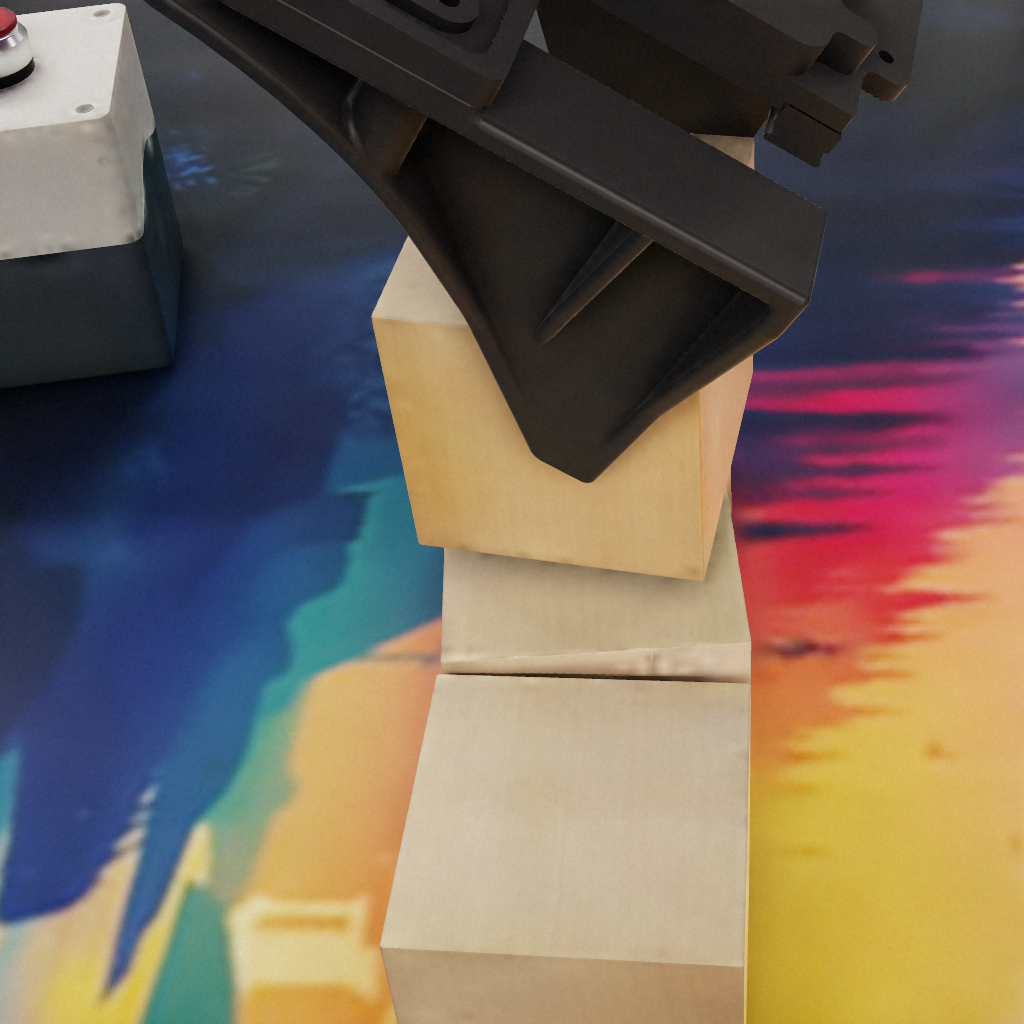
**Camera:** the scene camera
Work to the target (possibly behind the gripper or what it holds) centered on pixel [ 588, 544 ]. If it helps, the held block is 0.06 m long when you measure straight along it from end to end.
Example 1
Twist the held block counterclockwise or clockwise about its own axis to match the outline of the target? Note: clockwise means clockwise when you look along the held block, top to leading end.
counterclockwise
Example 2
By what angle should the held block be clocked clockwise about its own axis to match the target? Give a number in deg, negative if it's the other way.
-16
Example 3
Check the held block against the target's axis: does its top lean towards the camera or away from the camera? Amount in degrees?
towards, 7°
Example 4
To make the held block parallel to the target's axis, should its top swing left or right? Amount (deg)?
right, 1°
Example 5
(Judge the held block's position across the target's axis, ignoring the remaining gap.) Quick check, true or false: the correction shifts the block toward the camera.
True
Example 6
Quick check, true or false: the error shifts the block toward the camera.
False
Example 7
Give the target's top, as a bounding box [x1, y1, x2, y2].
[438, 439, 753, 663]
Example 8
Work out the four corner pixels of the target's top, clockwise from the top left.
[445, 459], [720, 439], [753, 642], [438, 663]
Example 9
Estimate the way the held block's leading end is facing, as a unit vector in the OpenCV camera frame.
[0.10, 0.67, 0.73]
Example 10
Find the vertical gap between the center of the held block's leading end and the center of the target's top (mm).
7 mm
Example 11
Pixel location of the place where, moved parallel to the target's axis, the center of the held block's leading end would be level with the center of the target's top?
[593, 483]
